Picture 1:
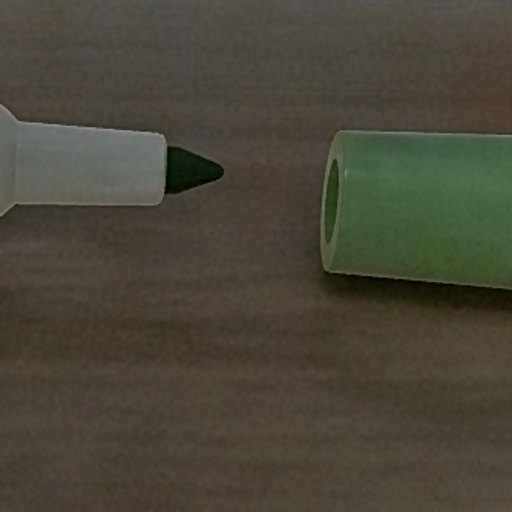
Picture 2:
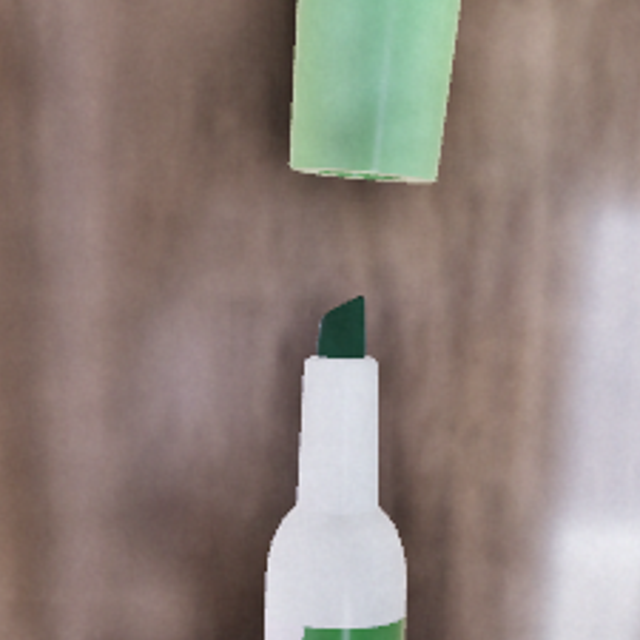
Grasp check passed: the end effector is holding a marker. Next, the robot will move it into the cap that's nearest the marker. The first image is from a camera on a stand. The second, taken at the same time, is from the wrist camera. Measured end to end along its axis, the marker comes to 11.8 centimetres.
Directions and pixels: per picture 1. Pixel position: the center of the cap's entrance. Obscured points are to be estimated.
(331, 201)

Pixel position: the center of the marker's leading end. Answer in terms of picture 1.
(223, 172)

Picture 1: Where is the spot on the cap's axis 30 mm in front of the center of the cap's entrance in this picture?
(63, 185)

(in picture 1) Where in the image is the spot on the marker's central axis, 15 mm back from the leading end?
(88, 166)

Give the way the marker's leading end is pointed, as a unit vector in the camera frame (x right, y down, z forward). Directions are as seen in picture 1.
[1.00, 0.05, -0.02]

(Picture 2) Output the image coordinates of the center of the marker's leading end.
(350, 295)

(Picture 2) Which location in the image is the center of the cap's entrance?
(362, 175)

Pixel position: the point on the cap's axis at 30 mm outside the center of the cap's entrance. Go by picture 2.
(336, 456)

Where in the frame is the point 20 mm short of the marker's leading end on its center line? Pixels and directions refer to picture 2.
(345, 480)

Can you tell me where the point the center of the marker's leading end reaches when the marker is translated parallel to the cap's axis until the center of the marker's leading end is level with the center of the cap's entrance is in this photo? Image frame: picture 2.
(361, 174)

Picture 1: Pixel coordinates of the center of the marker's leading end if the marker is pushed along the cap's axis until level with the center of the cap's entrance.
(334, 178)

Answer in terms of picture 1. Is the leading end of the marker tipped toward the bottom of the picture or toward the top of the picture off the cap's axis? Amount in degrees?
up, 1°

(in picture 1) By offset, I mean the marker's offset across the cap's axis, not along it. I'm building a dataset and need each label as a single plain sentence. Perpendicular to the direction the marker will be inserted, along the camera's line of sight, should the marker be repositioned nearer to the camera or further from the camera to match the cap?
It should be repositioned further from the camera.

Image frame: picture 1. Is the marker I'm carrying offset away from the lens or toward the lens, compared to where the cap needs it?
It's offset toward the lens.

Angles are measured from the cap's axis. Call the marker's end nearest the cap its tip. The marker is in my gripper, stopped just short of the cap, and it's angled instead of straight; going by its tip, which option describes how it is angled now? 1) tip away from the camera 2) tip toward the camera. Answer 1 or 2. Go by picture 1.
1

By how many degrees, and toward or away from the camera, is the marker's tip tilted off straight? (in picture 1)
4 degrees, away from the camera.

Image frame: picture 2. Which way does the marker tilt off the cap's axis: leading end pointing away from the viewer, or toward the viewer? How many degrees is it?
away, 1°
